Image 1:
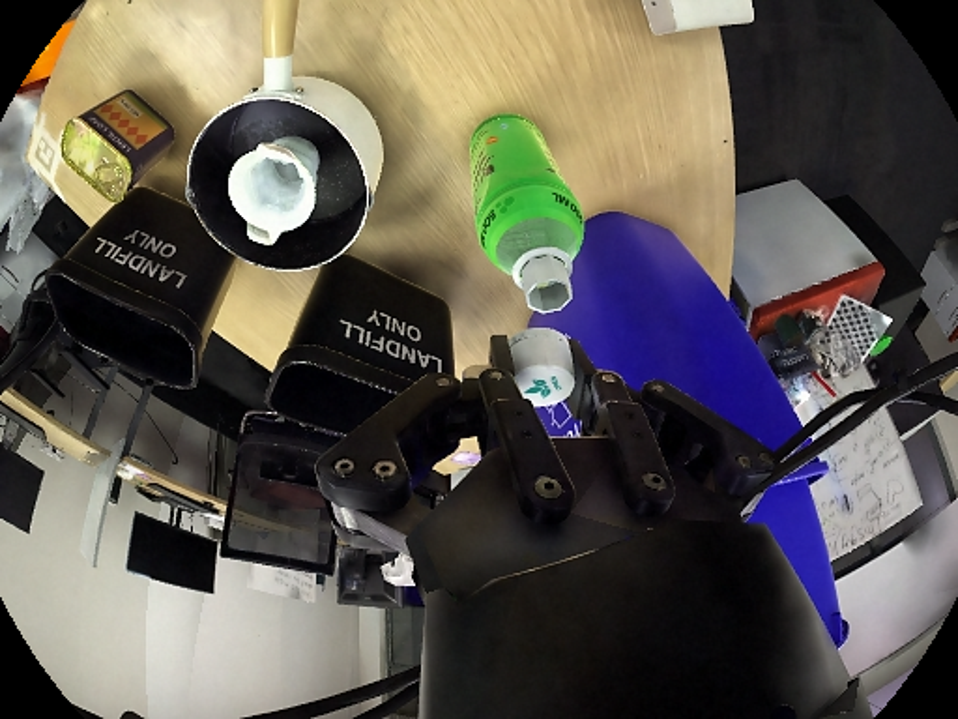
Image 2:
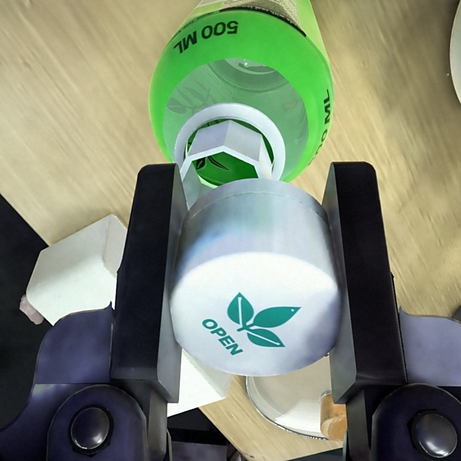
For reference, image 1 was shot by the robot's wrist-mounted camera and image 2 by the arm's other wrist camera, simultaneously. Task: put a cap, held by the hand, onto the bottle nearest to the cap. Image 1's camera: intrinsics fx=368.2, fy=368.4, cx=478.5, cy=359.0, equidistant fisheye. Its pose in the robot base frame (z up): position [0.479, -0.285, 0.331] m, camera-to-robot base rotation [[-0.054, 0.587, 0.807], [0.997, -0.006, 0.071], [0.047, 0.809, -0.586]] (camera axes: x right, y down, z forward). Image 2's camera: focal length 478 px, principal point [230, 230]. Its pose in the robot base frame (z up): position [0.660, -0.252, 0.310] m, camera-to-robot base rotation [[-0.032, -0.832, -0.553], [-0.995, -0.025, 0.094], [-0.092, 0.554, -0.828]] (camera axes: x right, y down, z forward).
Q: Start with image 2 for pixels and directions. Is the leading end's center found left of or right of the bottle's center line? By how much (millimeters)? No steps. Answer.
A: Right, 9 mm
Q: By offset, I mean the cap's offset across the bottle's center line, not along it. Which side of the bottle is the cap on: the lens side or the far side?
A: the lens side
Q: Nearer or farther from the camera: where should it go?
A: farther
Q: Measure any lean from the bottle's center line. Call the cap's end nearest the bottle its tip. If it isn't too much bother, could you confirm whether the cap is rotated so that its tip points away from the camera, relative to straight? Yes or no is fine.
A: No
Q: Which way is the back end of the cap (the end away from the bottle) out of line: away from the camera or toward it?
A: Away from the camera
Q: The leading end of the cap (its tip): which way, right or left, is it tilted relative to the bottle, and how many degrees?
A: Left, 4°
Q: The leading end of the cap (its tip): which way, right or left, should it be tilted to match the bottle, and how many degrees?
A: Right, 4°
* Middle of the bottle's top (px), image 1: [549, 296]
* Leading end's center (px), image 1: [536, 350]
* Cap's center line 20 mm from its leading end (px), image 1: [540, 386]
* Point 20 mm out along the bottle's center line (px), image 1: [556, 327]
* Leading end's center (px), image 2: [255, 242]
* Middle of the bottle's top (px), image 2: [221, 190]
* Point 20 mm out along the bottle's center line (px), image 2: [212, 234]
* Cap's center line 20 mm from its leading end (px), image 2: [256, 320]
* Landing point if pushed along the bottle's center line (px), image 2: [261, 173]
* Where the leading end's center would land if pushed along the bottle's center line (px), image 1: [527, 303]
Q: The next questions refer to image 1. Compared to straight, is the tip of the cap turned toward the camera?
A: No
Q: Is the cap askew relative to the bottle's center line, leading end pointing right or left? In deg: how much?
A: Right, 1°
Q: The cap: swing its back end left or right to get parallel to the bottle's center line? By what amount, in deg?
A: Right, 1°
